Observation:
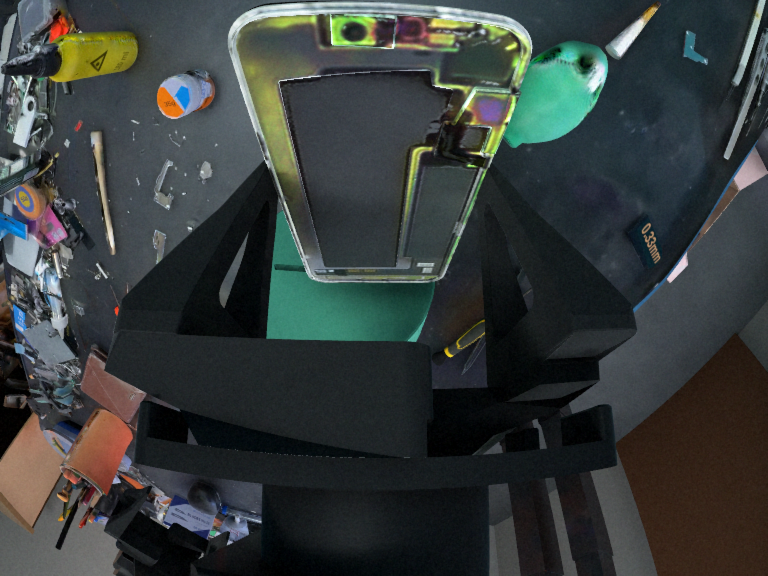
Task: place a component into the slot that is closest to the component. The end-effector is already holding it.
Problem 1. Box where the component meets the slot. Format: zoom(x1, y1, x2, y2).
zoom(170, 0, 640, 470)
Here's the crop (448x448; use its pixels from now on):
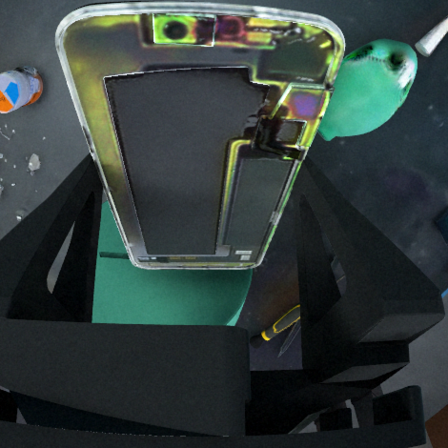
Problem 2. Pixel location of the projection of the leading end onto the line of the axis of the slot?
(156, 252)
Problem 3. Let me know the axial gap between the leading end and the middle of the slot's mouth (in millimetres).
8.0 mm
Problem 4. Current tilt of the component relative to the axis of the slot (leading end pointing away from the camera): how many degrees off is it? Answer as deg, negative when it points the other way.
3.6
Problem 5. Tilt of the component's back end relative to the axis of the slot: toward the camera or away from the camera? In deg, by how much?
toward, 3.6°
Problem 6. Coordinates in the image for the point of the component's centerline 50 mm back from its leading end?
(197, 229)
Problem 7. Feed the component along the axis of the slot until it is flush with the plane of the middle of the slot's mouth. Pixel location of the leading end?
(195, 273)
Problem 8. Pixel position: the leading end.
(195, 268)
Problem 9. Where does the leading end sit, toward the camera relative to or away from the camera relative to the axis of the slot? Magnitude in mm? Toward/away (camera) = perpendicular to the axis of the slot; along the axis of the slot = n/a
toward, 12.9 mm
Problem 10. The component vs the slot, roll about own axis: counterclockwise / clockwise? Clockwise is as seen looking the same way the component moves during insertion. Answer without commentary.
counterclockwise
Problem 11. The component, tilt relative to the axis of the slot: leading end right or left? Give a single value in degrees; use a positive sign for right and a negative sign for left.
-0.6
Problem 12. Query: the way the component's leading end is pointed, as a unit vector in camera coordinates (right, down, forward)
[-0.04, 0.36, 0.93]
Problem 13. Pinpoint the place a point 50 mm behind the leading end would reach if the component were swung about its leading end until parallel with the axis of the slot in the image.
(195, 223)
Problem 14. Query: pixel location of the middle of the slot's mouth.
(157, 258)
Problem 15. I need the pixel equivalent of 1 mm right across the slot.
1.6
